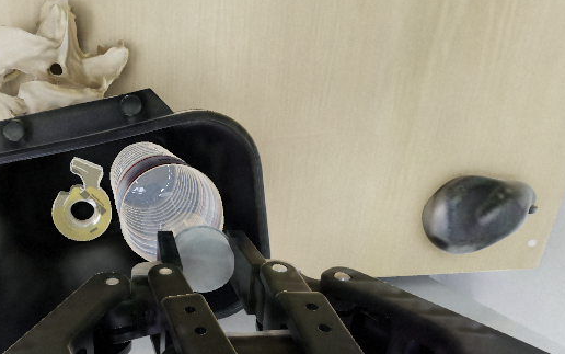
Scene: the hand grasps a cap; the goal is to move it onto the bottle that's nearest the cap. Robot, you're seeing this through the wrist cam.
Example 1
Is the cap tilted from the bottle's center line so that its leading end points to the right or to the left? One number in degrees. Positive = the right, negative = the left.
5.8
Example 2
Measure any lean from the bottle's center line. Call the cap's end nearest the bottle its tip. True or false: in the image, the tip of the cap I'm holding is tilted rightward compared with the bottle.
True
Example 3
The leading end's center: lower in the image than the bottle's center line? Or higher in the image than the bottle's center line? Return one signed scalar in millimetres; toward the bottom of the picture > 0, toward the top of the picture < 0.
-0.5
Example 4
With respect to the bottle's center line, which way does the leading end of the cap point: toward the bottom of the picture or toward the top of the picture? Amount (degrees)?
4.0 degrees up
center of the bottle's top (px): (191, 245)
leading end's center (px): (199, 253)
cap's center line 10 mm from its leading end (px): (203, 264)
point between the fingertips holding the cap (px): (197, 249)
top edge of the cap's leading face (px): (201, 224)
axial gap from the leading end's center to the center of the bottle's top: 11.7 mm
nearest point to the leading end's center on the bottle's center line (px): (198, 254)
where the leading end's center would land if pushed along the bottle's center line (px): (192, 244)
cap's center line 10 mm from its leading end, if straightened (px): (205, 262)
